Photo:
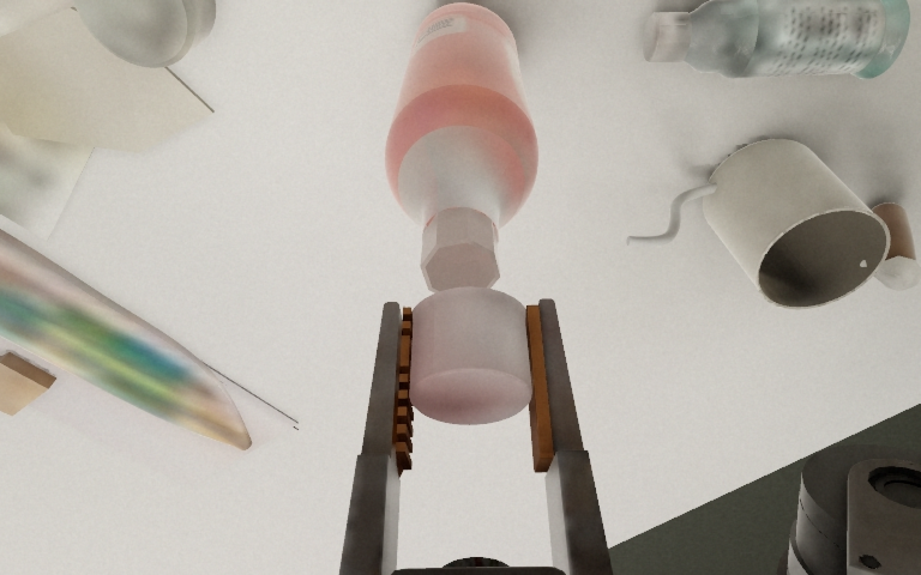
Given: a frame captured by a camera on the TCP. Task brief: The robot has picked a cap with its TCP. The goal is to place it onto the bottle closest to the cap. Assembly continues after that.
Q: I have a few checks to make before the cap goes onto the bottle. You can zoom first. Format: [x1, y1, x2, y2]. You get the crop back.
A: [290, 160, 610, 480]
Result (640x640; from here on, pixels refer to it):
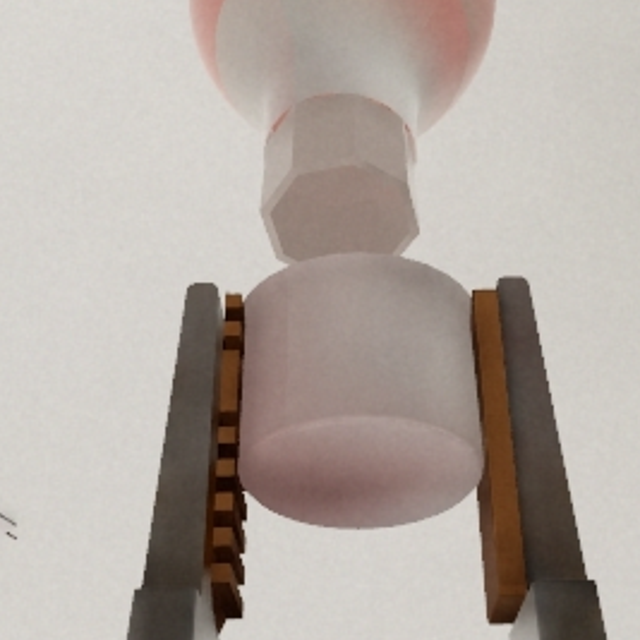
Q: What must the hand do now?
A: Tilt the cap's rear end 14° toward the camera, pivoting on its leading end. Move the cap 2 mm left and 2 mm away from the camera. Then guide it straight on.
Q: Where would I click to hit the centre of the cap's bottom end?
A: x=357, y=325
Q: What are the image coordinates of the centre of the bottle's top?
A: x=340, y=222
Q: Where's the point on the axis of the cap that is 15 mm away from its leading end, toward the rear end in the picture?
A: x=359, y=426
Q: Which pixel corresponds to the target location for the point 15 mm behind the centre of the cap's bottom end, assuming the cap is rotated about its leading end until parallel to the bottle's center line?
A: x=358, y=408
